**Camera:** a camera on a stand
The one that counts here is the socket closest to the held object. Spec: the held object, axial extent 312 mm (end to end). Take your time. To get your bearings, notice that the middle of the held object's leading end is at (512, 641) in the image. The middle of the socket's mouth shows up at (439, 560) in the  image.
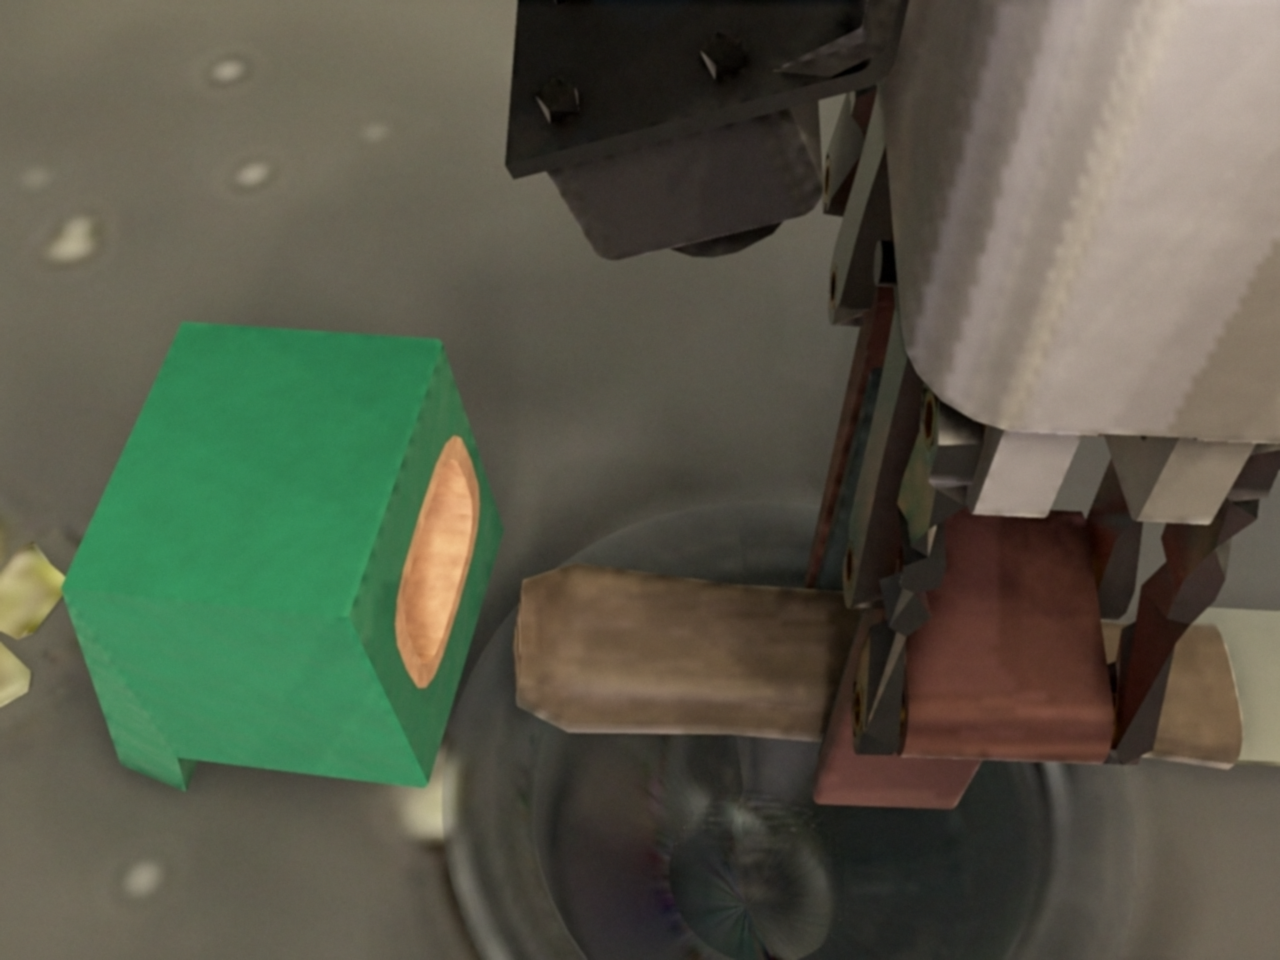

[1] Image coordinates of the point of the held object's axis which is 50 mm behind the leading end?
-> (849, 666)
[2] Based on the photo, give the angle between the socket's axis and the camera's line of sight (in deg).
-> 71°
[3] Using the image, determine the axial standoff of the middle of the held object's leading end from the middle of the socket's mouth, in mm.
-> 7.9 mm
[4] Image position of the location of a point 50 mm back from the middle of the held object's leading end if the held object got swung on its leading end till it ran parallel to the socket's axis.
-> (853, 677)
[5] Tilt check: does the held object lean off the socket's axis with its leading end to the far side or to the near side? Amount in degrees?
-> near side, 18°
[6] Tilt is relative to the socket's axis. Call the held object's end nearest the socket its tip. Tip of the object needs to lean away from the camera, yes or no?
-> Yes
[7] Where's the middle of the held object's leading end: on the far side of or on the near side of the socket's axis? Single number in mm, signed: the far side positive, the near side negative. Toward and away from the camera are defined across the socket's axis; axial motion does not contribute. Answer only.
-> +13.4
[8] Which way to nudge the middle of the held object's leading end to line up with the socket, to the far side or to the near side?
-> near side
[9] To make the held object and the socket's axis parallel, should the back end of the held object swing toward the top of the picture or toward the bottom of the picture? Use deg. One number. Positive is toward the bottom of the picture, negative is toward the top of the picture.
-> +1
